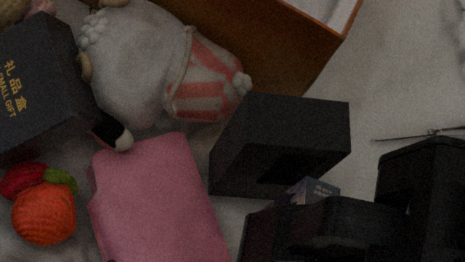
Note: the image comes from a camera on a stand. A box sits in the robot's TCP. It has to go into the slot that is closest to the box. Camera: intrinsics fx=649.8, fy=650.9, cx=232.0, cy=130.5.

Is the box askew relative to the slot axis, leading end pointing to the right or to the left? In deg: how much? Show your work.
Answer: Leading end at [298, 199]
10 mm back along its center line: [297, 214]
If it were straight, that would be at [298, 215]
The difference has a component of 1.5 px to the left
At about 1.69 px/mm, that's 1.5 / 1.69 = 0.9 mm
Its tail end leans asin(0.9 / 10) = 5° that way, so its leading end points to the right
So: 5 deg right
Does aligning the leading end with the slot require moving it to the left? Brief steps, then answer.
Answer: Leading end at [298, 199], slot at [289, 171]
Gap along the axis ≈ 17.9 mm
Pushed straight in, it lands at [297, 171]
Its miss has a component of 8.1 px to the right
Scale that way ≈ 1.64 px/mm
Offset = 8.1 / 1.64 = 4.9 mm
So: yes
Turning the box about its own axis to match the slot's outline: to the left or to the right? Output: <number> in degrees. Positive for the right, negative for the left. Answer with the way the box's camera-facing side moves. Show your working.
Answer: Across its leading end, its midline runs from [281, 193] to [314, 205]
Matched to the slot, that would run from [279, 195] to [316, 203]
So it's rolled about 13° to the right
So: -13
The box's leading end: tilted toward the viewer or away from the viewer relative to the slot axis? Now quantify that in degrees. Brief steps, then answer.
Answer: If it were straight, the box would be seen about 75° from end-on
It's seen about 62° from end-on
Its tail end leans 75 - 62 = 13° toward the viewer, so its leading end points away from the viewer
So: 13 deg away
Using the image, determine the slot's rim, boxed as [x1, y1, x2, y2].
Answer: [255, 153, 328, 185]
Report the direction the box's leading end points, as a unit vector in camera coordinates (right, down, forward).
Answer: [0.13, -0.82, 0.56]
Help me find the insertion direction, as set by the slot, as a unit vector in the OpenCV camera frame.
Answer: [0.02, -0.93, 0.36]
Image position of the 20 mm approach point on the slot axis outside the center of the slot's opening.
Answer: [290, 202]
